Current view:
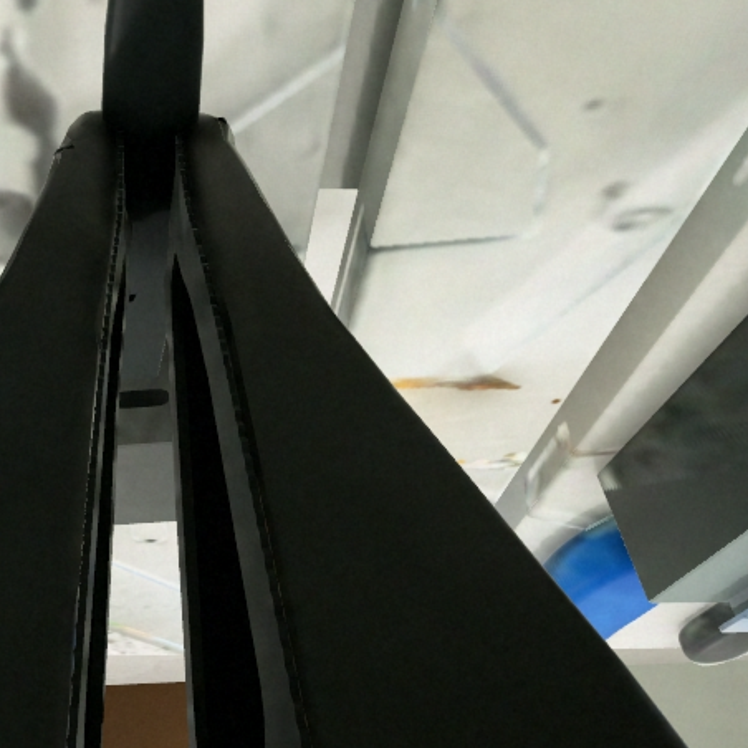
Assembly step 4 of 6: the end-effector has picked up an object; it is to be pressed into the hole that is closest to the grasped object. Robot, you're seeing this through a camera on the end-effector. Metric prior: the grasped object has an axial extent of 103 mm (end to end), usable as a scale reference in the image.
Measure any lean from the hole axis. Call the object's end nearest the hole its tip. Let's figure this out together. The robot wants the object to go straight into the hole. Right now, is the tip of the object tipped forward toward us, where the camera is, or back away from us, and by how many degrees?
Back away from us, 11 degrees.
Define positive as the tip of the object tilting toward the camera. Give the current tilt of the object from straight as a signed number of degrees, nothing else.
-11
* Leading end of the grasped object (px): (136, 373)
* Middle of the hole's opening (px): (140, 398)
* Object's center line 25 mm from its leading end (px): (139, 288)
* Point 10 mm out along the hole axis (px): (133, 363)
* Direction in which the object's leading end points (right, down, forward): [-0.06, 0.51, 0.86]
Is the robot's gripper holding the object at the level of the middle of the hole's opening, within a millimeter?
No
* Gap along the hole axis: 7 mm
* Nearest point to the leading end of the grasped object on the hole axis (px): (134, 372)
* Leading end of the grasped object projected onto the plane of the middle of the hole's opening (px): (141, 399)
